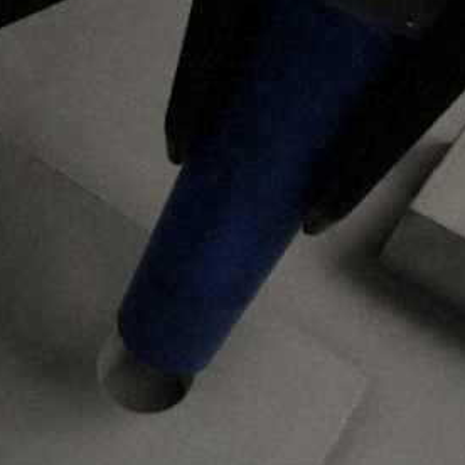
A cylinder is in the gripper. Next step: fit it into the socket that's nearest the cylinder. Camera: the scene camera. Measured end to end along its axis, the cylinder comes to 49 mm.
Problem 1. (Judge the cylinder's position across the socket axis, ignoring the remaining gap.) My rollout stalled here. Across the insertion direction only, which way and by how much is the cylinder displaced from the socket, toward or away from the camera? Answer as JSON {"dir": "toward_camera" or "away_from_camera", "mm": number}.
{"dir": "toward_camera", "mm": 1.3}

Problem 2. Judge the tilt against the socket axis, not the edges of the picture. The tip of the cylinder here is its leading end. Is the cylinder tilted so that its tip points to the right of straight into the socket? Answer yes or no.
no

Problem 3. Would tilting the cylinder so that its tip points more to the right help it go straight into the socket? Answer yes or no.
yes

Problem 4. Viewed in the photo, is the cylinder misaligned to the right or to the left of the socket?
Right

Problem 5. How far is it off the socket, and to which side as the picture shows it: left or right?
2.1 mm to the right

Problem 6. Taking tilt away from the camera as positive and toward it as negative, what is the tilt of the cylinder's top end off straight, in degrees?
+13°

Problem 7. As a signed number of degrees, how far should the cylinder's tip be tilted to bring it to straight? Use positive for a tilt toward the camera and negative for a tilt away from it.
-13°
